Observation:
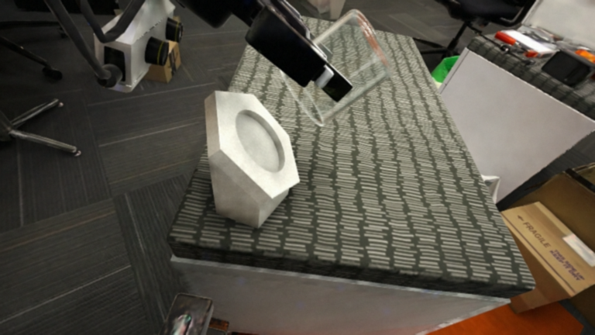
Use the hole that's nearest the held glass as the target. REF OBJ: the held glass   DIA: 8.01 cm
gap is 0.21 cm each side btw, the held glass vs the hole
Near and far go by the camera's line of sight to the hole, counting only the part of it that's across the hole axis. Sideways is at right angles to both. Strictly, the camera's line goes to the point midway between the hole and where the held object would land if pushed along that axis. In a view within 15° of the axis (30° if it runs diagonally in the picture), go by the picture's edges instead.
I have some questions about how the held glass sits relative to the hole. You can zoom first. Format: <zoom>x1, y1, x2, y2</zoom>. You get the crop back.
<zoom>170, 0, 440, 270</zoom>
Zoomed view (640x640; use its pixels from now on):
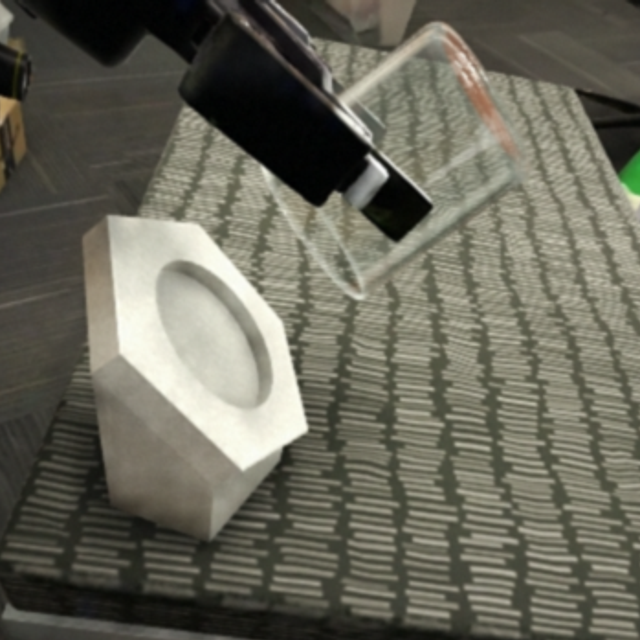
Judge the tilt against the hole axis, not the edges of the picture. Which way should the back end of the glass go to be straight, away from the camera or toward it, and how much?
Toward the camera, 7 degrees.
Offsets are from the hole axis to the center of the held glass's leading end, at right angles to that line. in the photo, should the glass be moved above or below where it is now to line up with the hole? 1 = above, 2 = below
2
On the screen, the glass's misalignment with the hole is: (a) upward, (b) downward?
(a) upward
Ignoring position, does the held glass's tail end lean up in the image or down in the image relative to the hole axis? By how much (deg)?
3 degrees up
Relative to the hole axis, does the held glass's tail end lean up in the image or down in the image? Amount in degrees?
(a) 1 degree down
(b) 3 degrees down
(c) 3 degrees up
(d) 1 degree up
c
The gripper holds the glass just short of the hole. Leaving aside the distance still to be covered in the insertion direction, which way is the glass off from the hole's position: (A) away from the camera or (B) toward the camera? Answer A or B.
A
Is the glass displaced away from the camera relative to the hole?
Yes
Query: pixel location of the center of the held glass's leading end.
[313, 228]
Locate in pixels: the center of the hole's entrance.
[219, 333]
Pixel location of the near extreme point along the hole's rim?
[181, 361]
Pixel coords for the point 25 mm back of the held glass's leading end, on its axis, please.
[357, 195]
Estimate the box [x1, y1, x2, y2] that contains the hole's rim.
[155, 260, 272, 409]
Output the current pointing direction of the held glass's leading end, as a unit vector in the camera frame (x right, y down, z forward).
[-0.79, 0.51, 0.33]
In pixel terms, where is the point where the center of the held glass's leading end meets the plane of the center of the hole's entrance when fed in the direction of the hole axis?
[209, 300]
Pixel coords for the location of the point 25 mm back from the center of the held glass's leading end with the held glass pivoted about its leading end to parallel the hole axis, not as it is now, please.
[357, 198]
